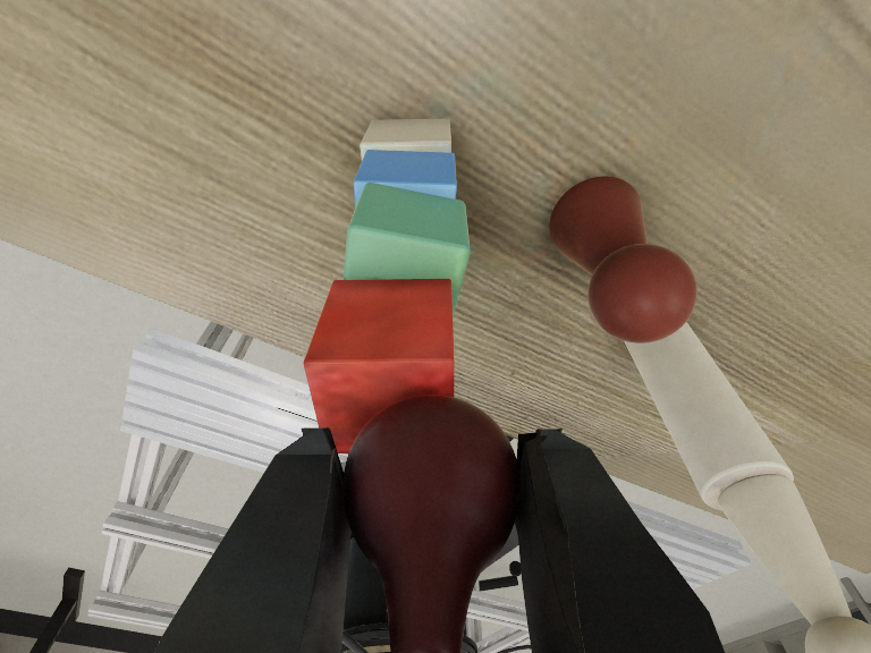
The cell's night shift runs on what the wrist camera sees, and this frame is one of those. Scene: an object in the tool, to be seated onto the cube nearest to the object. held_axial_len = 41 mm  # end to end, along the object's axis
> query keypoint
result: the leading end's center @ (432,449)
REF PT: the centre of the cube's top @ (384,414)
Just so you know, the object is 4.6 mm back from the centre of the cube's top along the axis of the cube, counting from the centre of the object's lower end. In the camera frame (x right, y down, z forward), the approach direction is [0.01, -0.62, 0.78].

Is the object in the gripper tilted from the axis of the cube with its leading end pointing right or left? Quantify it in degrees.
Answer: right, 1.4°
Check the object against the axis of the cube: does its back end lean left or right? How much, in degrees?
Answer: left, 1.4°
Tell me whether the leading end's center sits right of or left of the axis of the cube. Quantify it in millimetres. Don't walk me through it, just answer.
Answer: right, 10.5 mm
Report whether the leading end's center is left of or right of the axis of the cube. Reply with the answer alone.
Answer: right
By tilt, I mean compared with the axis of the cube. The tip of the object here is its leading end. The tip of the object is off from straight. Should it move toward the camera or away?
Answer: toward
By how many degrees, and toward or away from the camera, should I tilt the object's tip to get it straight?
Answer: 11.6 degrees, toward the camera.
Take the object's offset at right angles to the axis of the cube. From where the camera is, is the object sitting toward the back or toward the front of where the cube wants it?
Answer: back
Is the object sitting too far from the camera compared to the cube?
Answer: Yes
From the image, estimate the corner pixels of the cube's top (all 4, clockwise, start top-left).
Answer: (299,360), (458,362), (454,458), (324,456)
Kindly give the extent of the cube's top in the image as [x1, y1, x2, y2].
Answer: [299, 360, 458, 458]
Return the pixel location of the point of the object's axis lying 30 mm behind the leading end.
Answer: (427,591)
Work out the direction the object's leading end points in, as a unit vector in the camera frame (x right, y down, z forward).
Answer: [0.02, -0.45, 0.89]
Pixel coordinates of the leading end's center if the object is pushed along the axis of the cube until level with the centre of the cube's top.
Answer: (433,431)
